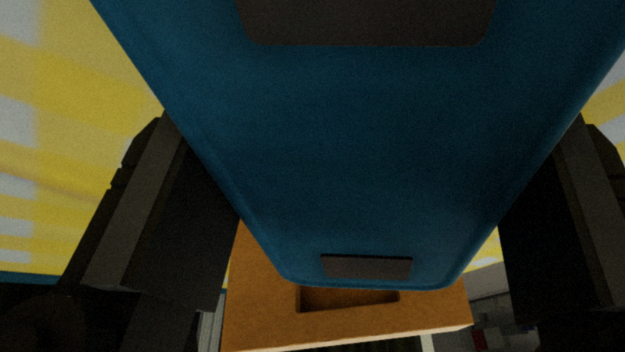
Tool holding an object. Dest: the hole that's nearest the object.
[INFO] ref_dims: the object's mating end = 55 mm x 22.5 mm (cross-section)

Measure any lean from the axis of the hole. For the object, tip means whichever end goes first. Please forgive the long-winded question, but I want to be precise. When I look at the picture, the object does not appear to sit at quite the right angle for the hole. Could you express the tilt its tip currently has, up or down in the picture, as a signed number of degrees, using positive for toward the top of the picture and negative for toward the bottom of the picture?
-5°

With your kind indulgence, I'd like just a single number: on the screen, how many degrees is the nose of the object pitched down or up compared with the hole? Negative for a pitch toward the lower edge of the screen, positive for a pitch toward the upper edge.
-5°

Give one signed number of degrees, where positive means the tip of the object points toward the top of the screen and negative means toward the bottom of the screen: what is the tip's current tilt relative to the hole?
-5

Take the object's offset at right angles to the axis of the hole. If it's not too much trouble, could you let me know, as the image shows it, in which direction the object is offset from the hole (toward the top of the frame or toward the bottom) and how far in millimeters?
Toward the bottom of the frame, 5.9 mm

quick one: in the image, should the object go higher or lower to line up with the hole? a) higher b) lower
a

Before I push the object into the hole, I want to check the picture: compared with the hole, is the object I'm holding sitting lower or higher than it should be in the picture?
lower

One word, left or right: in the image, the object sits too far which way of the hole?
right

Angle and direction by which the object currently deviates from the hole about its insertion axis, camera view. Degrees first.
9° clockwise

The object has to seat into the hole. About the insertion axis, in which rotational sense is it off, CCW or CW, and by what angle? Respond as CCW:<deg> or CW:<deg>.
CW:9
